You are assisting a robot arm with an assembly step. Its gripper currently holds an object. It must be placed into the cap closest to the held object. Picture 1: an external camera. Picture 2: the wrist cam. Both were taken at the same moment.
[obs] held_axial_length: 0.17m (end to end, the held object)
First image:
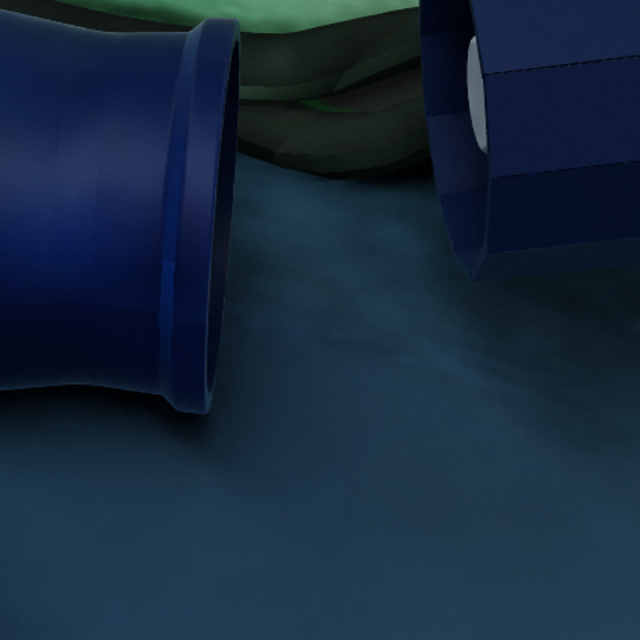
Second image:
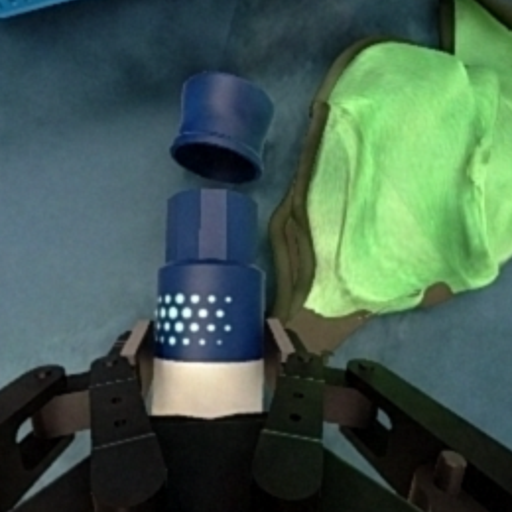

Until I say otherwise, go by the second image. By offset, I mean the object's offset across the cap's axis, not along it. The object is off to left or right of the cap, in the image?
Right
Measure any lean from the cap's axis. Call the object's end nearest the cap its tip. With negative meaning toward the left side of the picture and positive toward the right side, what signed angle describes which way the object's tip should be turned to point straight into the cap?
+11°
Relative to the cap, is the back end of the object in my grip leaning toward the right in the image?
Yes
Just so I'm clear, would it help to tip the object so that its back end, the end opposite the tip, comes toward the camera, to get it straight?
No
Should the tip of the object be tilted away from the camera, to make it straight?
No
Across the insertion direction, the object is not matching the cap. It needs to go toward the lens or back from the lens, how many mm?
Back from the lens, 17.7 mm.
